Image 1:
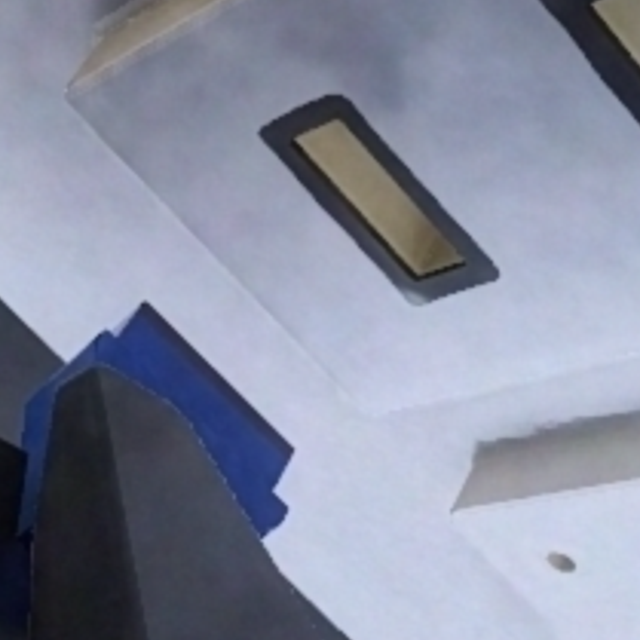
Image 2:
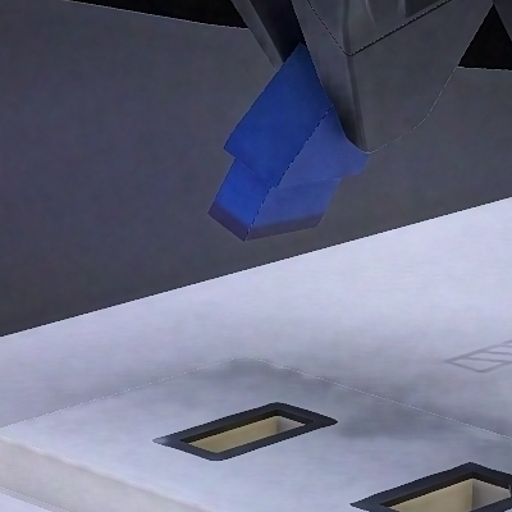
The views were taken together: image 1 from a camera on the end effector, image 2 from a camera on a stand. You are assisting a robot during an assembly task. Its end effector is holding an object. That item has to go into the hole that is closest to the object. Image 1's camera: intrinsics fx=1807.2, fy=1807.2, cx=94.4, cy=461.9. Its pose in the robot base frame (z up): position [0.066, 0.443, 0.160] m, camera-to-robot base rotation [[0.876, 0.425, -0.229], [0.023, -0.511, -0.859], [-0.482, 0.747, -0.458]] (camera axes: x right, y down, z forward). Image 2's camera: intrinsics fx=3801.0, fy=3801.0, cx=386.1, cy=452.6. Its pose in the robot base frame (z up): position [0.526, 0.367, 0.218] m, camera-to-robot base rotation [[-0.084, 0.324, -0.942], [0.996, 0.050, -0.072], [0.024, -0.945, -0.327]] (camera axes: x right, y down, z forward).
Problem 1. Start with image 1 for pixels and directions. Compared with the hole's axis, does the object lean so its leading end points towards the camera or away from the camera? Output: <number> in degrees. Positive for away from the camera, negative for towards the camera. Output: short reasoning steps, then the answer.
If it were straight, the object would be seen about 59° from end-on
It's seen about 34° from end-on
Its back end leans 59 - 34 = 25° towards the camera, so its leading end points away from the camera
So: 25

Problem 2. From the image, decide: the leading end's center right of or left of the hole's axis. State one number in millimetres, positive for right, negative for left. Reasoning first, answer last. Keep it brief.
Leading end at (196, 396), hole at (377, 203)
Gap along the axis ≈ 28.3 mm
Pushed straight in, it lands at (334, 175)
Its miss has a component of 51.7 px left
Scale that way ≈ 10.66 px/mm
Offset = 51.7 / 10.66 = 4.8 mm
So: -4.8

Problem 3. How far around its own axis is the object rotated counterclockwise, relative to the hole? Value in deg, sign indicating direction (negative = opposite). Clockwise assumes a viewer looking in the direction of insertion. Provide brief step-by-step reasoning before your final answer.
Across its leading end, its midline runs from (121, 321) to (270, 469)
Matched to the hole, that would run from (133, 312) to (257, 477)
So it's rolled about 10° counterclockwise
So: 10
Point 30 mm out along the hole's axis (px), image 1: (235, 440)
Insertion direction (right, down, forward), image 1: [0.48, -0.75, 0.46]
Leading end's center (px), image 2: (262, 220)
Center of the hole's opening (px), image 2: (247, 430)
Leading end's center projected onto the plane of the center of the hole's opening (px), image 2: (260, 420)
